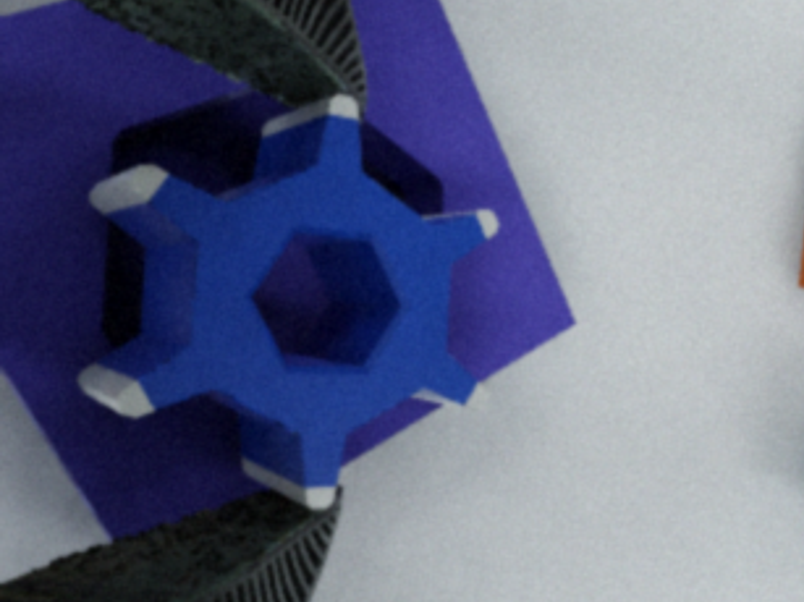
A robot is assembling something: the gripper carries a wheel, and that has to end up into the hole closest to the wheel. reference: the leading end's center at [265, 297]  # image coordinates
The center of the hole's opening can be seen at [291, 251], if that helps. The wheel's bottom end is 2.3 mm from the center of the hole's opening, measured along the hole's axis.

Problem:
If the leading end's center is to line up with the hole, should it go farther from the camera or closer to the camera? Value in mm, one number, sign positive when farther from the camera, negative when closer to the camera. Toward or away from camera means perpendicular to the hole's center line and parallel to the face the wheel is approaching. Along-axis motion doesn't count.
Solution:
6.3

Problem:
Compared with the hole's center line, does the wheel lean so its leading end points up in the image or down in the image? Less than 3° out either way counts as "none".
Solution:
none
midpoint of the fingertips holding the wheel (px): [354, 303]
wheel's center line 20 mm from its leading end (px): [299, 299]
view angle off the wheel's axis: 17°
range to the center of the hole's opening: 21.0 cm
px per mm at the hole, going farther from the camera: 5.0
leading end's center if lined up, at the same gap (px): [294, 251]
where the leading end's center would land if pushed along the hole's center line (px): [262, 297]
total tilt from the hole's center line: 2°
